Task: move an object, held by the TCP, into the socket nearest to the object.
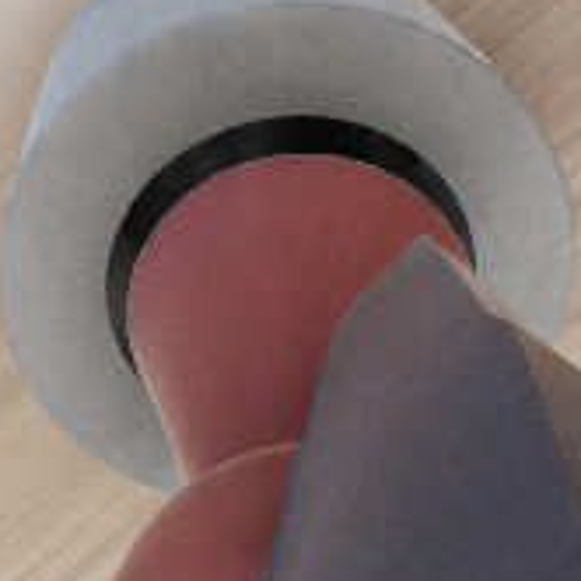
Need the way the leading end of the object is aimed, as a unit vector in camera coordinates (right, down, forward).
[0.02, -0.63, 0.78]

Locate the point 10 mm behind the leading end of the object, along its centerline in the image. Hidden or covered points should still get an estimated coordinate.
(306, 355)

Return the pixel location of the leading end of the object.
(302, 311)

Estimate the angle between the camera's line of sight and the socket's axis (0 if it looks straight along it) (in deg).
30

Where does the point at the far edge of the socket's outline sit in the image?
(328, 435)

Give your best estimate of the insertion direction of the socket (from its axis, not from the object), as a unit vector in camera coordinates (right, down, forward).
[-0.05, -0.66, 0.75]

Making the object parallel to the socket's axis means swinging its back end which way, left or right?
right

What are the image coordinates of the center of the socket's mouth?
(294, 292)

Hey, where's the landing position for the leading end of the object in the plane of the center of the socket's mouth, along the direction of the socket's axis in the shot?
(297, 293)

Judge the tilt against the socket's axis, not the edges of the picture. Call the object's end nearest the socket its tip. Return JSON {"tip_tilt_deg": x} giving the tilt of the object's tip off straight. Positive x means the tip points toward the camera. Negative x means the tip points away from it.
{"tip_tilt_deg": -4}
